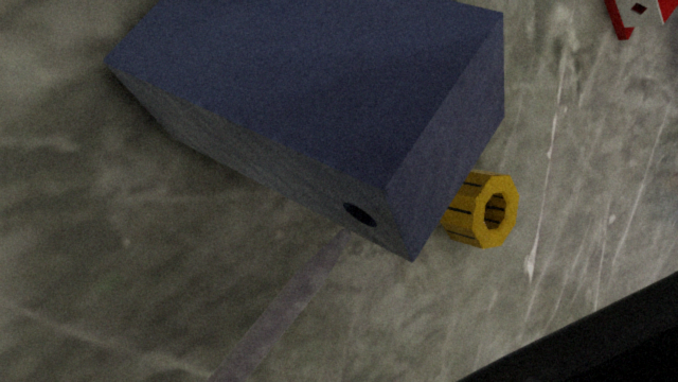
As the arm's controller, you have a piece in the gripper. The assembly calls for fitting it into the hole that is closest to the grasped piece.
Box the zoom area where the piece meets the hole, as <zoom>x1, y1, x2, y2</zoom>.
<zoom>190, 102, 470, 382</zoom>
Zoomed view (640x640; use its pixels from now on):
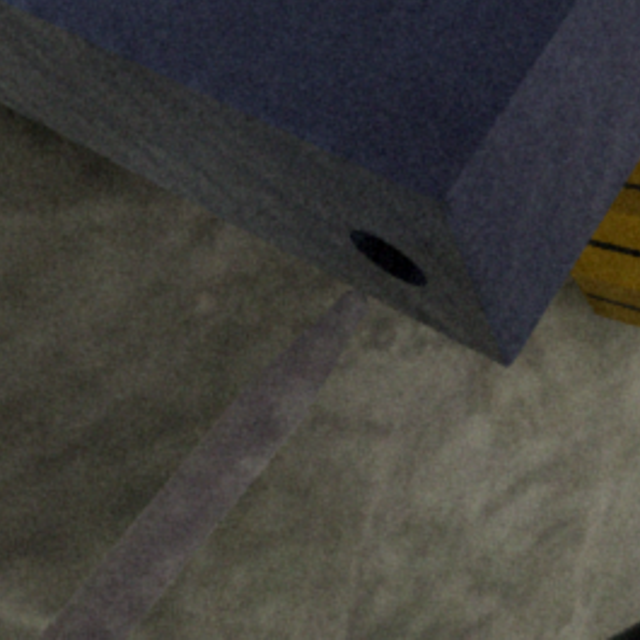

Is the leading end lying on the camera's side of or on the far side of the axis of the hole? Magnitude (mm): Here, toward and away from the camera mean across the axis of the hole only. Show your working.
Leading end at (363, 294), hole at (388, 258)
Gap along the axis ≈ 4.1 mm
Pushed straight in, it lands at (390, 253)
Its miss has a component of 6.2 px towards the camera
Scale that way ≈ 3.35 px/mm
Offset = 6.2 / 3.35 = 1.9 mm
So: 1.9 mm to the camera's side

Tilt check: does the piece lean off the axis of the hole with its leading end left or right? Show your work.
Leading end at (363, 294)
30 mm back along its center line: (111, 601)
If it were straight, that would be at (139, 623)
The difference has a component of 34.9 px left
At about 13.65 px/mm, that's 34.9 / 13.65 = 2.6 mm
Its tail end leans asin(2.6 / 30) = 5° that way, so its leading end points right
So: right
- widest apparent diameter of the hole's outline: 92 px
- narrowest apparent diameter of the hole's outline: 25 px
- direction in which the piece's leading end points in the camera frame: [0.62, -0.73, 0.29]
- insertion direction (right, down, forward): [0.55, -0.78, 0.29]
